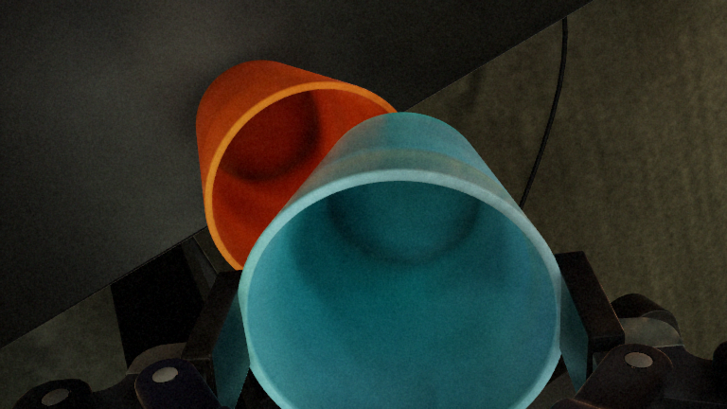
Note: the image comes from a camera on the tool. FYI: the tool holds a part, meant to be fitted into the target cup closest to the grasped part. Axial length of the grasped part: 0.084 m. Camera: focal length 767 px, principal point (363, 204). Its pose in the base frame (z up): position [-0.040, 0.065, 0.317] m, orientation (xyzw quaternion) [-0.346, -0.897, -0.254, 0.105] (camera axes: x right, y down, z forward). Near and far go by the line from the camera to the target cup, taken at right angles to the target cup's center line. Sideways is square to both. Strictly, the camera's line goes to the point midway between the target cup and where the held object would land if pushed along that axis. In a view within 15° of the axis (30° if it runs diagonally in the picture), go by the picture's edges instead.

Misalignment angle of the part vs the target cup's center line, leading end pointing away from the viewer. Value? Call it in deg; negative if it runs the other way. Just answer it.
16.8
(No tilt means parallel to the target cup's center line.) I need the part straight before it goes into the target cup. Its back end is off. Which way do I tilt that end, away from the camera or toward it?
Away from the camera.
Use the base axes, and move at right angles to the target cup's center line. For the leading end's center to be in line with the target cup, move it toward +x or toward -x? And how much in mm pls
+x, 21.8 mm
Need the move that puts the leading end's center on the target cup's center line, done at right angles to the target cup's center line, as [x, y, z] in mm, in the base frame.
[21.8, -11.8, 0.0]
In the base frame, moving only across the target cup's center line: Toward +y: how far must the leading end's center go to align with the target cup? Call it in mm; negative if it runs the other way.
-11.8
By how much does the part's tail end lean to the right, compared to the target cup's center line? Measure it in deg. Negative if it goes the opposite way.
-18.0
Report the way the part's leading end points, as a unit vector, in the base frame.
[-0.32, 0.26, -0.91]
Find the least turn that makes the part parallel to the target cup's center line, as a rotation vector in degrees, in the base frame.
[-15, -19, 0]
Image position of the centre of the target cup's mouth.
(318, 193)
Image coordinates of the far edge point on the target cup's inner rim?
(381, 254)
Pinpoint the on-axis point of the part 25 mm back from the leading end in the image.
(402, 221)
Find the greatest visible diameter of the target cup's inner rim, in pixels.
213 px
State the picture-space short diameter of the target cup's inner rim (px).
186 px
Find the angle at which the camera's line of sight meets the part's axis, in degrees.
22.5 degrees
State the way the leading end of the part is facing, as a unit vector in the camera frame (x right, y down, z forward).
[0.05, -0.40, 0.92]
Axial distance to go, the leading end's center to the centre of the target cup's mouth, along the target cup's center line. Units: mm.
16.2 mm
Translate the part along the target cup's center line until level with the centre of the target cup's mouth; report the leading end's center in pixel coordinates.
(383, 173)
